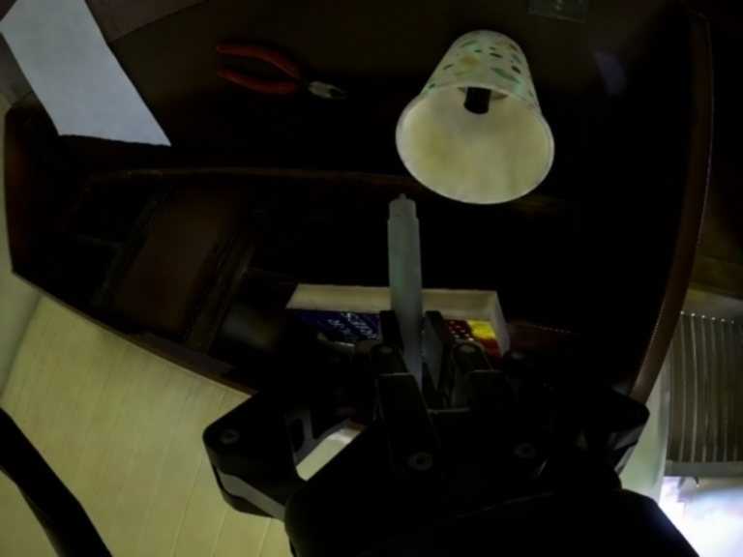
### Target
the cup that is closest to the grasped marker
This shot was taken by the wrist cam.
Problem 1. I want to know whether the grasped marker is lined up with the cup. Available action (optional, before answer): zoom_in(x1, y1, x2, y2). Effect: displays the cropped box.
zoom_in(250, 0, 630, 380)
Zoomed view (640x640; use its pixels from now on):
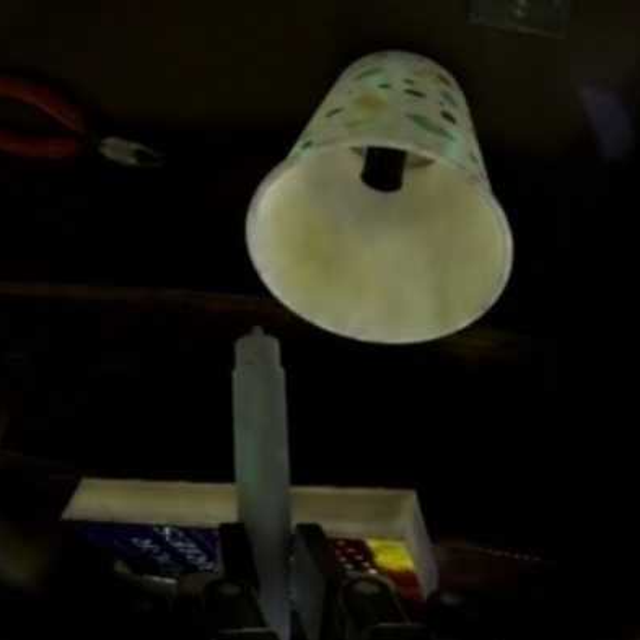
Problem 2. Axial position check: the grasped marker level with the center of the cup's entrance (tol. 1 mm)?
No
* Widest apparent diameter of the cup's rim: 252 px
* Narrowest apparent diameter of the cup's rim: 187 px
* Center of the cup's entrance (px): (378,254)
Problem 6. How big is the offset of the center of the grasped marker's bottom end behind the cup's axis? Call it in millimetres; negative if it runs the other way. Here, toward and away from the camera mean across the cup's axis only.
15.9
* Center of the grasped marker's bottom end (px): (256,326)
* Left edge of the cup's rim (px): (255,224)
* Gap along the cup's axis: 30.8 mm
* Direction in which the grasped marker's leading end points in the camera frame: [0.00, -0.96, 0.27]
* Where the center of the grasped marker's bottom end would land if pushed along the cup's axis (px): (276,263)
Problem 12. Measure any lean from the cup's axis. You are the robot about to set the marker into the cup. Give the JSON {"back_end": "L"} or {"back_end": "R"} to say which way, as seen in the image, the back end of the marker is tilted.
{"back_end": "R"}
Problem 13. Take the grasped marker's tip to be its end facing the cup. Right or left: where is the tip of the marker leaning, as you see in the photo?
left
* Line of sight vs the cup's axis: 41°
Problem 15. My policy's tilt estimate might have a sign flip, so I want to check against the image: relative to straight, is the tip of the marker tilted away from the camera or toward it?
The tip is tilted toward the camera.
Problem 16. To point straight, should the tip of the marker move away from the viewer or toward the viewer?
away
